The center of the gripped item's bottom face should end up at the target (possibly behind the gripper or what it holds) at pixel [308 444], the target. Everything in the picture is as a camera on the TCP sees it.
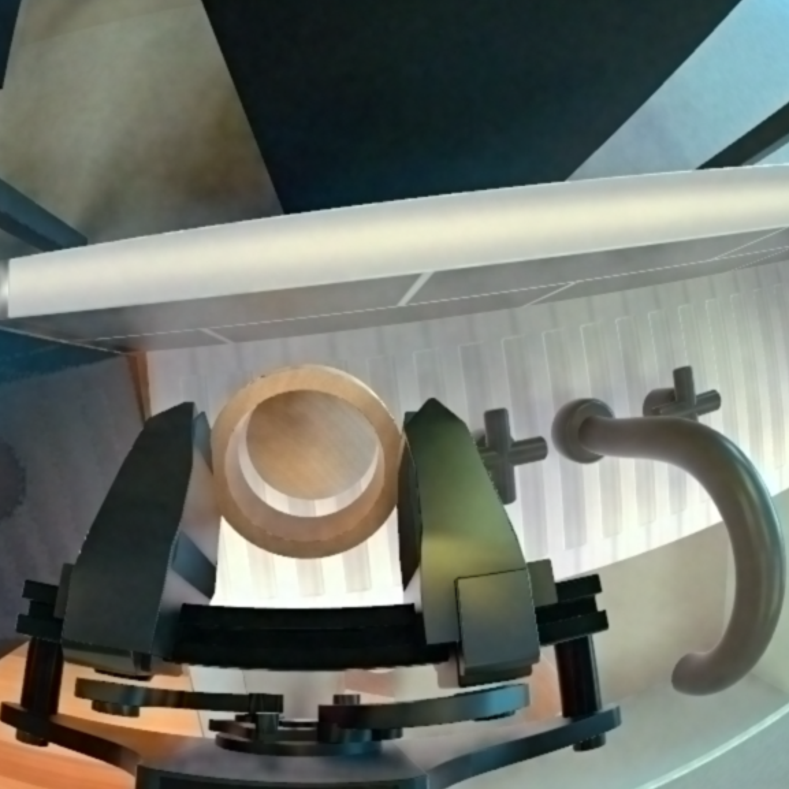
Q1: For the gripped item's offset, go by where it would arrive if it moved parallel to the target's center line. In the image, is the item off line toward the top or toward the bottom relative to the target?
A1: Toward the top
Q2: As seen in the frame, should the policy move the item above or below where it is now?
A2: Below
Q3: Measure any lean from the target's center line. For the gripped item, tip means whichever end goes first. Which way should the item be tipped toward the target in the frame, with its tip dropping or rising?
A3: dropping
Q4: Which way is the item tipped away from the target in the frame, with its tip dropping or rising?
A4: rising
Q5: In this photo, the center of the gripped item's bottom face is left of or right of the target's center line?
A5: Right
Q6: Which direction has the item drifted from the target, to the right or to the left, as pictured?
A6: It has drifted to the right.
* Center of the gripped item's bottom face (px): (307, 451)
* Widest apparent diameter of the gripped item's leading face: 177 px
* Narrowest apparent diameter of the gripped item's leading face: 168 px
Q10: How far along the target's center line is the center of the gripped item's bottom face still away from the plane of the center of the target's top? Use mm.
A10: Unclear from nearly end-on: probably 18 to 34 mm. A side view would settle it.
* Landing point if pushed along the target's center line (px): (311, 439)
